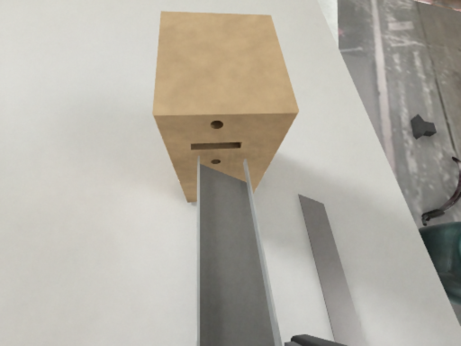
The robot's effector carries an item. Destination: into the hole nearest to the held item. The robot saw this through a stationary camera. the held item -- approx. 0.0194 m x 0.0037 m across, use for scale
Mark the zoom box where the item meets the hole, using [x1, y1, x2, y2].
[80, 66, 360, 346]
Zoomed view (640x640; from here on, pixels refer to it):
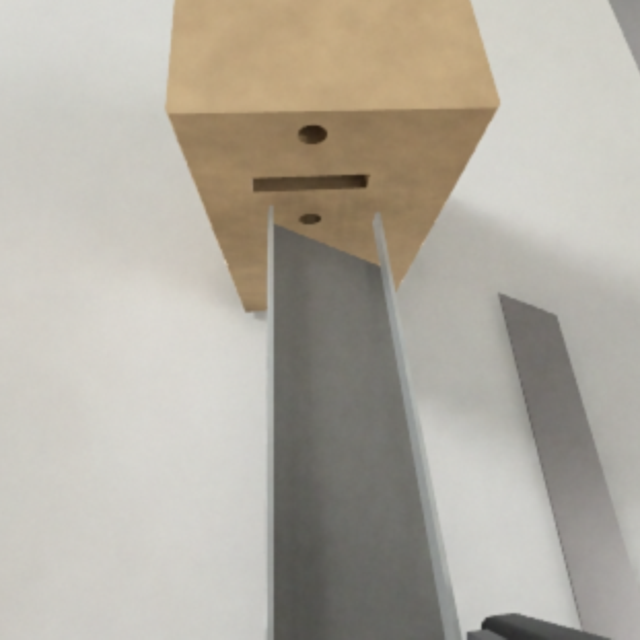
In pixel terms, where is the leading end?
x=324, y=215
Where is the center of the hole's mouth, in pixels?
x=310, y=183
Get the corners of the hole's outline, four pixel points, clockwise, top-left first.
x=250, y=178, x=370, y=174, x=366, y=188, x=252, y=192
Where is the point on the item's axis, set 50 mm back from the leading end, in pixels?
x=355, y=557
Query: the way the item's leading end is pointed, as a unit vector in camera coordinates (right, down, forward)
[-0.09, -0.78, 0.62]
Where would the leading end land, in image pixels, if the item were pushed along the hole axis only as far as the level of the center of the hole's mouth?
x=322, y=192
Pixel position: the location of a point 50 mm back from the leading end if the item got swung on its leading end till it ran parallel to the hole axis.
x=352, y=552
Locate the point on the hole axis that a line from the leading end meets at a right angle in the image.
x=312, y=207
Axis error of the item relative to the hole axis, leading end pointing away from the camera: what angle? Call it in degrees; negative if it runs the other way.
13.7
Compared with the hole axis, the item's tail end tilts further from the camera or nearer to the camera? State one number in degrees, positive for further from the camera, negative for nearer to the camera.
-13.7
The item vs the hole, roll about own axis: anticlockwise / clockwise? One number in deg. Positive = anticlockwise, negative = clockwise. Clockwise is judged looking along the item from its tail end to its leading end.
-7.9
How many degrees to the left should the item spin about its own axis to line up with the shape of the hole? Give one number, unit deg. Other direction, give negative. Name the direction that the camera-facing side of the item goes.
7.9
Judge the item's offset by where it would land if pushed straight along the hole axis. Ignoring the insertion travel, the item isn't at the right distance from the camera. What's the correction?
Bring it closer to the camera.
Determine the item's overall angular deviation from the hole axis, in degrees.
13.7°
